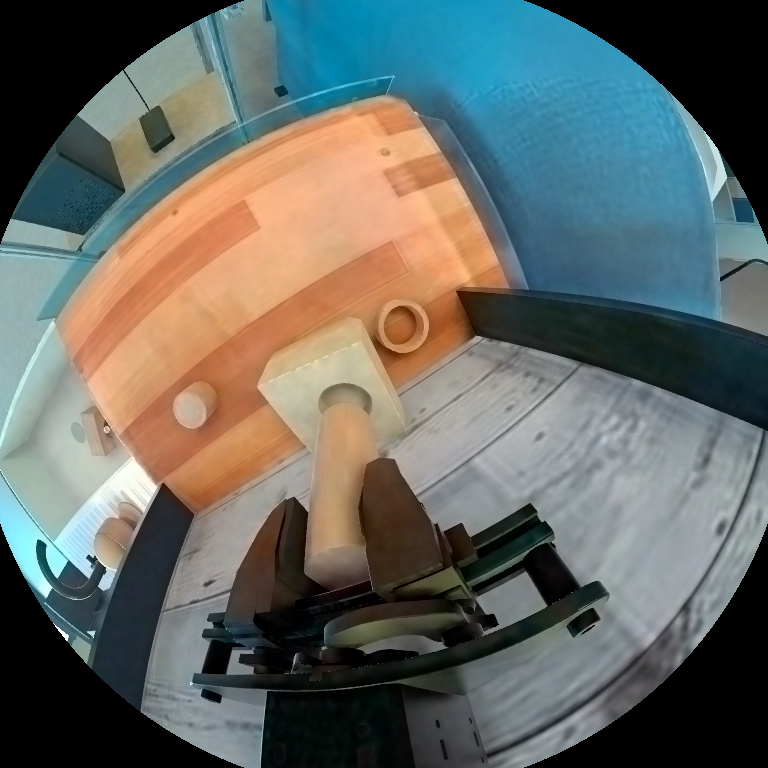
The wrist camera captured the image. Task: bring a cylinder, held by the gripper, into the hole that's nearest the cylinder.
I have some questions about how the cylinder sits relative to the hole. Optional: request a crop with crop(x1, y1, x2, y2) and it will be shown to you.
crop(190, 280, 560, 650)
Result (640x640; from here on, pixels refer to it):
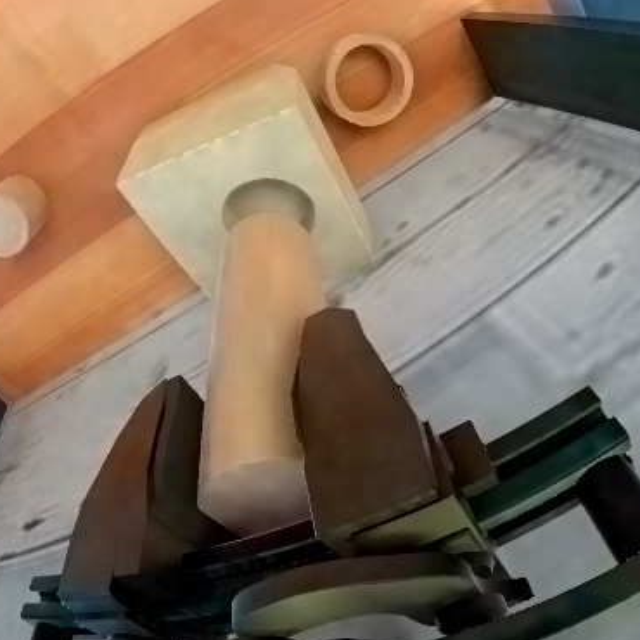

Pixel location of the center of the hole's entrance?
x=268, y=217

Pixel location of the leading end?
x=268, y=254

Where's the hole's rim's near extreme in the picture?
x=270, y=178

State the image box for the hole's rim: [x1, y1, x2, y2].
[221, 178, 315, 250]

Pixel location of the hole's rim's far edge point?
x=267, y=251

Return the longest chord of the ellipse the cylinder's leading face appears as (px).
92

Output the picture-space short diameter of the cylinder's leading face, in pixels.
80

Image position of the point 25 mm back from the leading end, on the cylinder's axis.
x=270, y=298

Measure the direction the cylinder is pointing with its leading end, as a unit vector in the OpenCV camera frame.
[-0.14, -0.34, 0.93]

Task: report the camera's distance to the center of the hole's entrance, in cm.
16.2 cm

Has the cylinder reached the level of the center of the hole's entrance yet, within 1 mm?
No

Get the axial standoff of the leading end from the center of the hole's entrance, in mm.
14

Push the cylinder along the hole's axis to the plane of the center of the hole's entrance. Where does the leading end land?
x=269, y=224

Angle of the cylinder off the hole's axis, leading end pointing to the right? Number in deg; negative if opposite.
-2

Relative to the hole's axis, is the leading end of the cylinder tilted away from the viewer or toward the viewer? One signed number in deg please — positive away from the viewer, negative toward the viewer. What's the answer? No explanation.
16

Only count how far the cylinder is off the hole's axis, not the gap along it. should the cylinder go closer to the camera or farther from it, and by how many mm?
closer to the camera, 3 mm

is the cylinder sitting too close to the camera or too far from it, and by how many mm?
too far from the camera, 3 mm

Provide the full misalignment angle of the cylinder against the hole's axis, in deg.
16
